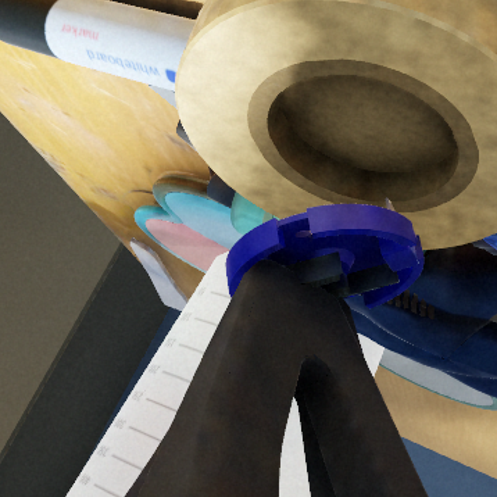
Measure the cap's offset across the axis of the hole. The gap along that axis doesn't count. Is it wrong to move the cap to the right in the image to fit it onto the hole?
No
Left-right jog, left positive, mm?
-3 mm
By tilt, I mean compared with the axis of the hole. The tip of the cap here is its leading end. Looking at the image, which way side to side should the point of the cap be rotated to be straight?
Right
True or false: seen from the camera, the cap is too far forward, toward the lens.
True
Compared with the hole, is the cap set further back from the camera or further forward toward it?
Further forward
